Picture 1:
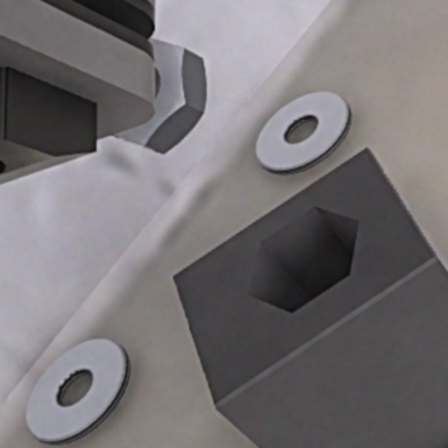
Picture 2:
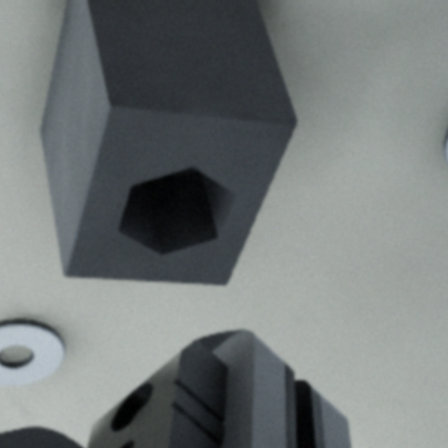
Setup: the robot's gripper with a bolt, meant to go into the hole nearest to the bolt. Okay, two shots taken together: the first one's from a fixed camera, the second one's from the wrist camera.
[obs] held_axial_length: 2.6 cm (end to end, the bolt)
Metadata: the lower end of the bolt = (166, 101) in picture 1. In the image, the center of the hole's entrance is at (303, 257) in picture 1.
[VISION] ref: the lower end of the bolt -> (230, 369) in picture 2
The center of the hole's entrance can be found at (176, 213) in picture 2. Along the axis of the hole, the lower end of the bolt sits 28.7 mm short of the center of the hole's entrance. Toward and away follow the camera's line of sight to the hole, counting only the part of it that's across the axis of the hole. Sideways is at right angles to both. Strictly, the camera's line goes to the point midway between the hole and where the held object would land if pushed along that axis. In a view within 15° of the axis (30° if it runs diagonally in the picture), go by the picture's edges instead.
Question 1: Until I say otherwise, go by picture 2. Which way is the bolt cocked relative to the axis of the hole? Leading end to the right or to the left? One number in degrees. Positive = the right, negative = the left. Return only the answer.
+9
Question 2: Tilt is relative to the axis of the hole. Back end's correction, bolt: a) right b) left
a
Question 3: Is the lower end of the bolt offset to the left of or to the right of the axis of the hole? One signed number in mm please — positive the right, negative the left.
+2
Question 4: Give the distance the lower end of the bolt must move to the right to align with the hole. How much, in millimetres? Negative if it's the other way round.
-2
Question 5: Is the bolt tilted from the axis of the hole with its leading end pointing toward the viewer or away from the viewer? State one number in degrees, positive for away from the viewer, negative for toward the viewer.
+22
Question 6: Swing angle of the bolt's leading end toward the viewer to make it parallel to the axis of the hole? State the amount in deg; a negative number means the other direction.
+22
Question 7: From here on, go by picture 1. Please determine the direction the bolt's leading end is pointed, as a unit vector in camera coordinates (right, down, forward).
[0.45, 0.25, 0.86]
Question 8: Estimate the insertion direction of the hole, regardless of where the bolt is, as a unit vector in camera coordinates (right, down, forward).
[0.38, 0.62, 0.68]
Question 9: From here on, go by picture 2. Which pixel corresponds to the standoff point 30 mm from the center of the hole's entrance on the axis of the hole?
(217, 380)
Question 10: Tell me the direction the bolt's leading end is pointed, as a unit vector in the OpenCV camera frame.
[0.04, -0.62, 0.78]
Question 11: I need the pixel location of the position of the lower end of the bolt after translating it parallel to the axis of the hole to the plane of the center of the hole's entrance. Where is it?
(190, 210)
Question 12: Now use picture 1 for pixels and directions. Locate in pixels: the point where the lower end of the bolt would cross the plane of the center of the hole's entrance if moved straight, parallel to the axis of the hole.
(295, 251)
